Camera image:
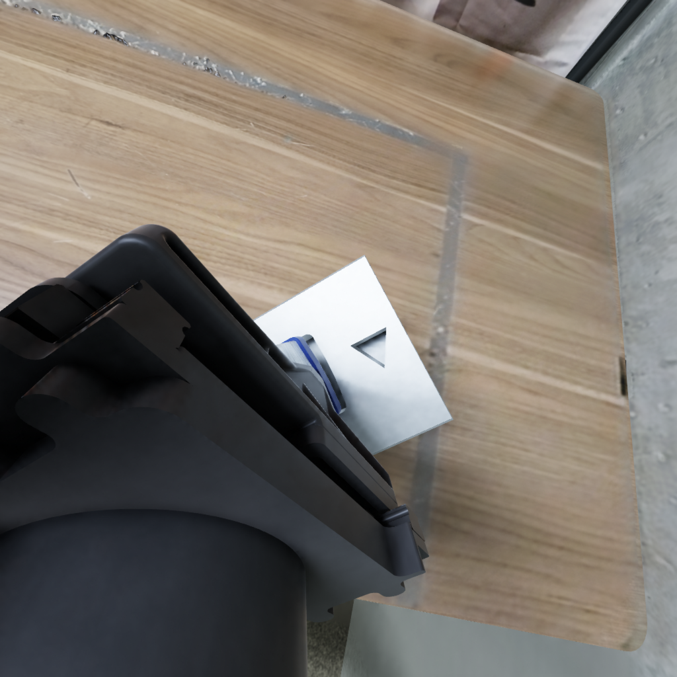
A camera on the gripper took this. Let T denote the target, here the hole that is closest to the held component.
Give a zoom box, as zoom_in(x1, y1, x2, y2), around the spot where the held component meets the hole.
zoom_in(240, 300, 410, 470)
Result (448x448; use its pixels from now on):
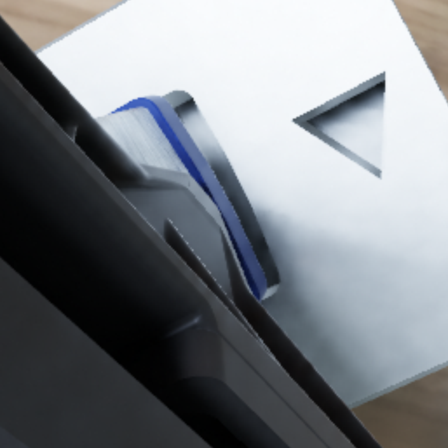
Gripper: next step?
Swing the held component's rear end 7 degrees toward the top of the picture, pivoting on its leading end. Shift the held component 1.7 mm to the near side. Then guide it straight in.
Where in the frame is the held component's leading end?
[173, 213]
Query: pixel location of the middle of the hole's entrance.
[187, 208]
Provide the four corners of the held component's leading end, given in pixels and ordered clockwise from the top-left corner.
[70, 142], [167, 86], [278, 287], [178, 338]
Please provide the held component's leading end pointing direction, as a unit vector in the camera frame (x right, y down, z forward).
[0.17, -0.07, 0.98]
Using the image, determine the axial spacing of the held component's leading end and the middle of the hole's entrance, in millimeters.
5.9 mm
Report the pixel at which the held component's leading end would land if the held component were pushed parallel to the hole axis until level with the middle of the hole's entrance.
[181, 210]
